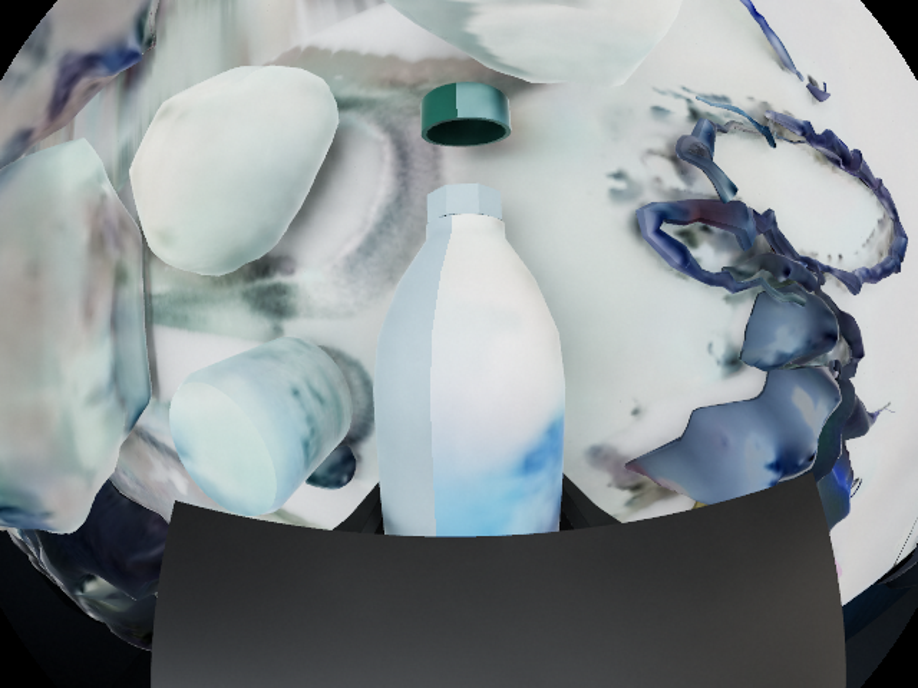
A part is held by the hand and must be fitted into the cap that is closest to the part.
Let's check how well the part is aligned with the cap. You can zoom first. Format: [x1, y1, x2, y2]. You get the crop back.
[270, 70, 680, 480]
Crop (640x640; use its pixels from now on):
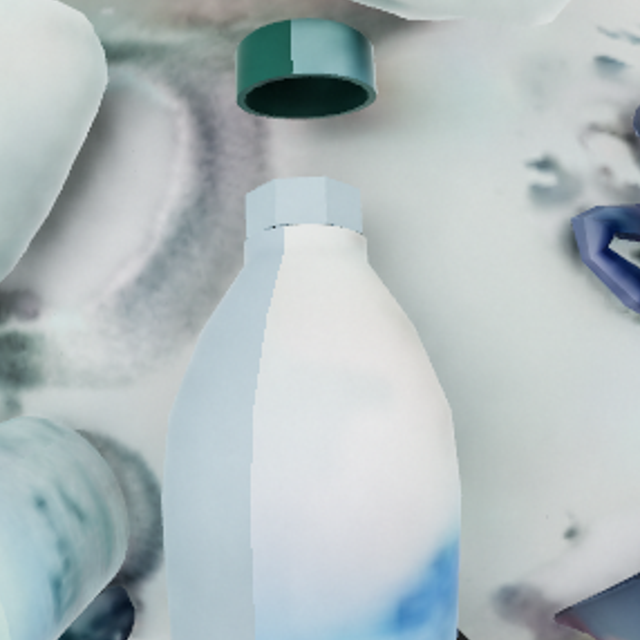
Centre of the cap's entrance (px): [306, 99]
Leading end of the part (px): [304, 199]
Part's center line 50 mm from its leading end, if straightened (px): [312, 400]
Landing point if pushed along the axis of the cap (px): [299, 103]

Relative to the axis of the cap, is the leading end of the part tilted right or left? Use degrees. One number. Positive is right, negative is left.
0.7

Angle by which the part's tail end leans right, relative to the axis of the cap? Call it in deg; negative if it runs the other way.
-0.7

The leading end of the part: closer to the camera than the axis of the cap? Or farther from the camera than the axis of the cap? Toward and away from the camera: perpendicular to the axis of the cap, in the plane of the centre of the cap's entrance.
Farther

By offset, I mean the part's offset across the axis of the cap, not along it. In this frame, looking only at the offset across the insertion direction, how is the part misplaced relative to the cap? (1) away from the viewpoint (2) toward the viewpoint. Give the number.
1

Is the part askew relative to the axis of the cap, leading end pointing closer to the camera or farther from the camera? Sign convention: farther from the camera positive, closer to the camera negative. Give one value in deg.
11.7

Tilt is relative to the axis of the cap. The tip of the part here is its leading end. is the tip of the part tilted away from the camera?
yes
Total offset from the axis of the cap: 3.5 mm
